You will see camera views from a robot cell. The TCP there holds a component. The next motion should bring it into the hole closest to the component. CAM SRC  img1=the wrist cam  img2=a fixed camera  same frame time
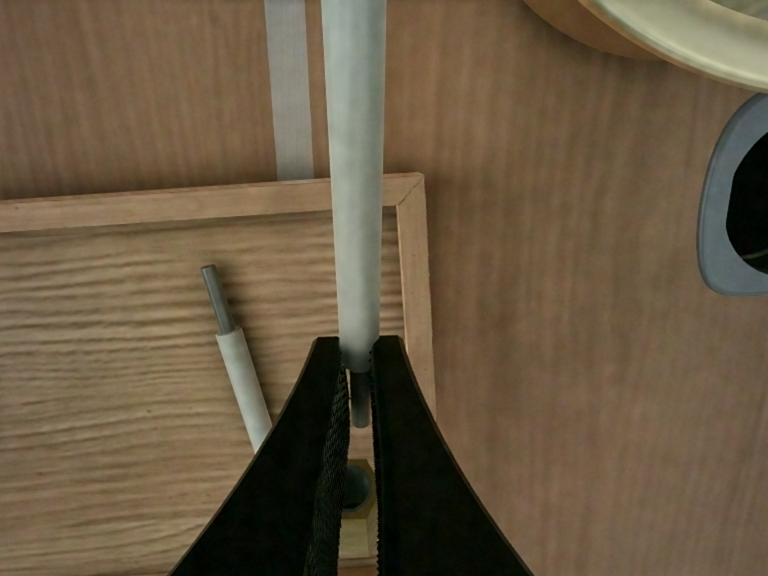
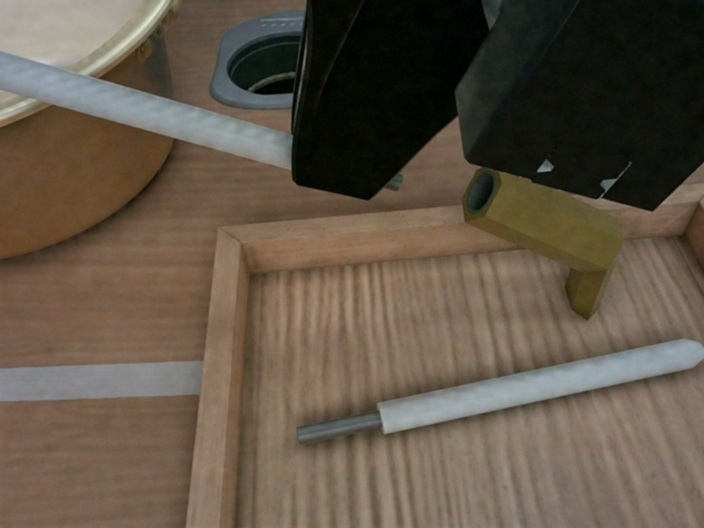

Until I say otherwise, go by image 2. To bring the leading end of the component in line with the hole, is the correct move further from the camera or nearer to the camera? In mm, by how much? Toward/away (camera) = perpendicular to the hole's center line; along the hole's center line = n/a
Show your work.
Image 2: leading end at (399, 183), hole at (480, 192)
Image 1: leading end at (360, 420), hole at (349, 488)
Let g be the gap along the axis, d the offset away from image 2's camera, and s the offset downward in image 2
s ≈ 6.1 mm
In image 2 it looks 19.5 mm out along the axis: 0.87 g + 0.49 d - 0.01 s = 19.5
In image 1 it looks 5.0 mm across the axis (right is positive): 0.9 d - 0.44 s = 5.0
Solving: g = 17.7 mm, d = 8.5 mm
=> nearer, 8.5 mm

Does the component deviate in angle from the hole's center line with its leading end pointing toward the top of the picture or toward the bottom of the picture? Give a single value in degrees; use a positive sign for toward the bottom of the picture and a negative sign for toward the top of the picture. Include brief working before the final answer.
Leading end at (399, 183)
50 mm back along its center line: (205, 128)
If it were straight, that would be at (214, 102)
The difference has a component of 27.7 px toward the bottom of the picture
At about 4.33 px/mm, that's 27.7 / 4.33 = 6.4 mm
Its tail end leans asin(6.4 / 50) = 7° that way, so its leading end points toward the top of the picture
=> -7

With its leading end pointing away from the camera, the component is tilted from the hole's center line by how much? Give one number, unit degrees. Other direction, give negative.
-6

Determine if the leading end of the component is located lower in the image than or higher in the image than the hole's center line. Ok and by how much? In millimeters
lower, 6.1 mm
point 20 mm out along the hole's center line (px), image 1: (345, 457)
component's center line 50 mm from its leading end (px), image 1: (358, 249)
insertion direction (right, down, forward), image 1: [-0.01, 0.66, 0.75]
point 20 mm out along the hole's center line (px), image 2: (414, 162)
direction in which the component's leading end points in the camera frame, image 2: [0.94, 0.23, 0.24]
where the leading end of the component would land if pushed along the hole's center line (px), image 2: (456, 207)
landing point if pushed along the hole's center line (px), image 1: (362, 450)
